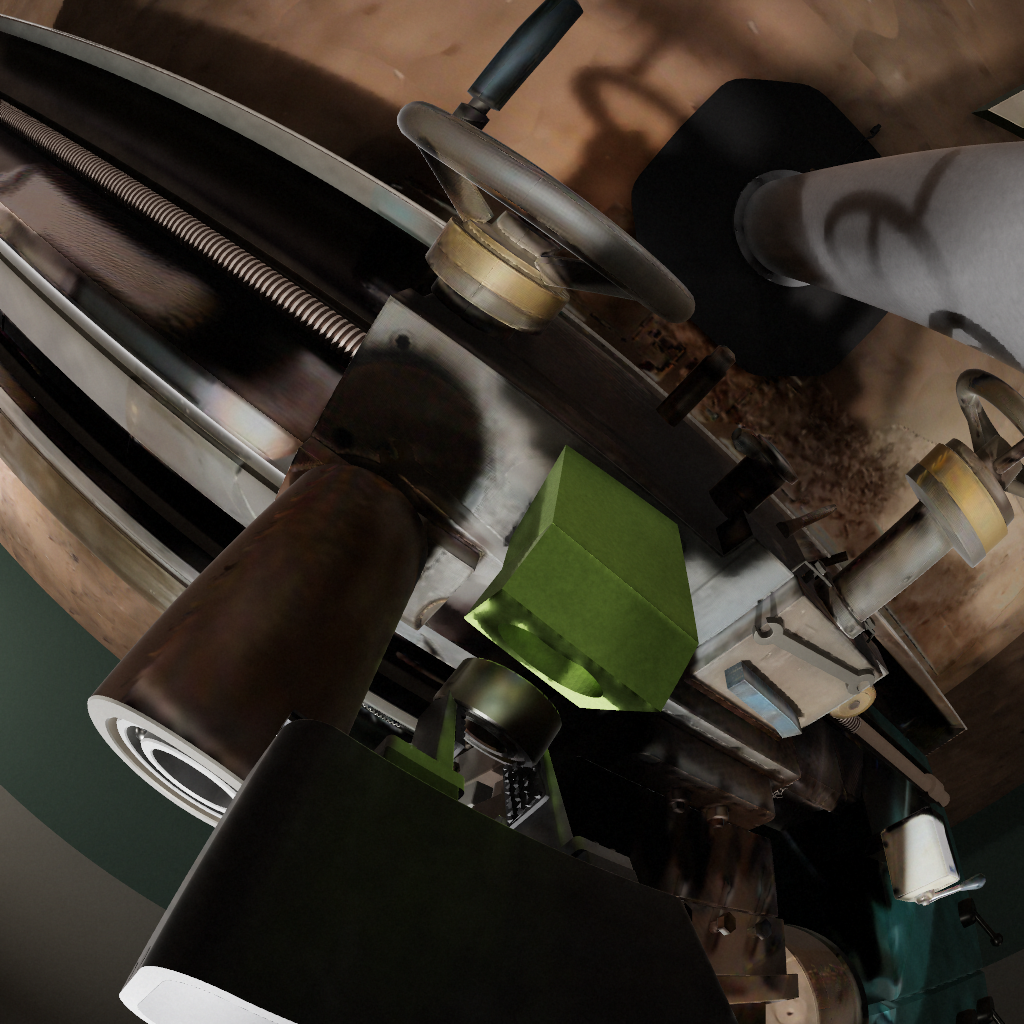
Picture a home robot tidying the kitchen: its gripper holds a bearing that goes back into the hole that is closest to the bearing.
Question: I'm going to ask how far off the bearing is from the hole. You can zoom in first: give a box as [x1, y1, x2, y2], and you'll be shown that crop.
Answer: [350, 520, 600, 770]
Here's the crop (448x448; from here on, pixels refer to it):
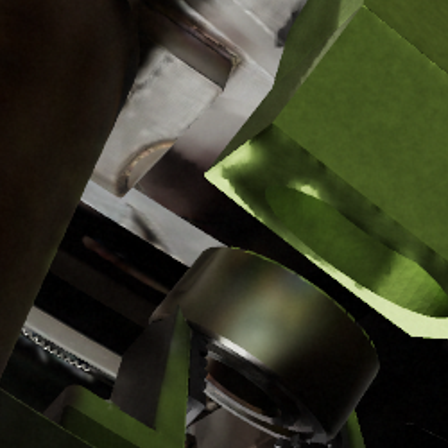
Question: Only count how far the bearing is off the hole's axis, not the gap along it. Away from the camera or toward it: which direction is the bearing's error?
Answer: Toward the camera.
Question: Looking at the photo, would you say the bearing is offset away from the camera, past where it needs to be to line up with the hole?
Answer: No
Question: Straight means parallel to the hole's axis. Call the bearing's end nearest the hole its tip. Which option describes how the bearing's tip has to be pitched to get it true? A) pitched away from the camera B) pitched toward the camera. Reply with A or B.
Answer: B
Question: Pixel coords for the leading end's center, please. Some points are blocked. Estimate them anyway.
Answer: [288, 314]
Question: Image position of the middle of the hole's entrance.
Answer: [356, 255]
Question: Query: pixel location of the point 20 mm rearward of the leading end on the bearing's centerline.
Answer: [240, 380]
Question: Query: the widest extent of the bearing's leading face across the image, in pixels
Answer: 212 px
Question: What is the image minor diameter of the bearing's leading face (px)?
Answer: 73 px
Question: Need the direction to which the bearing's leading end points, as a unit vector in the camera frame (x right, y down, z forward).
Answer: [0.54, -0.60, 0.59]
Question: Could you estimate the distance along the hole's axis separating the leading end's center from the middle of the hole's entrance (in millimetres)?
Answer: 22.2 mm
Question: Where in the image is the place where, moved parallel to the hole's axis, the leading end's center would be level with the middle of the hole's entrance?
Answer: [341, 240]
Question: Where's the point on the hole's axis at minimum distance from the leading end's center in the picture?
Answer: [304, 328]
